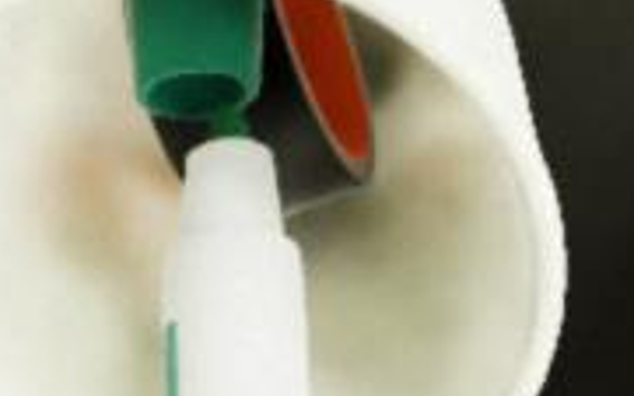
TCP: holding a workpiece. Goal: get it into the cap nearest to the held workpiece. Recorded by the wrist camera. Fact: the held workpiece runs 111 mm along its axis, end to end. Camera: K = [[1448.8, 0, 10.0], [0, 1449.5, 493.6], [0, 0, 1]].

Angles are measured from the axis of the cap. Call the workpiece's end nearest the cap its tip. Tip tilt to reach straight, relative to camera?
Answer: 6° toward the camera.

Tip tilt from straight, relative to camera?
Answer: 6° away from the camera.

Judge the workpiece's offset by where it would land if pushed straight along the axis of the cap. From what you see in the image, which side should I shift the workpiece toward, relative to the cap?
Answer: The left

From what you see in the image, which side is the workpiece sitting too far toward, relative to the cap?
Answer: The right

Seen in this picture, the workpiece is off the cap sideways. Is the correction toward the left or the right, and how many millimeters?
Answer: Toward the left, 4.1 mm

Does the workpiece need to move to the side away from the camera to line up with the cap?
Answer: Yes
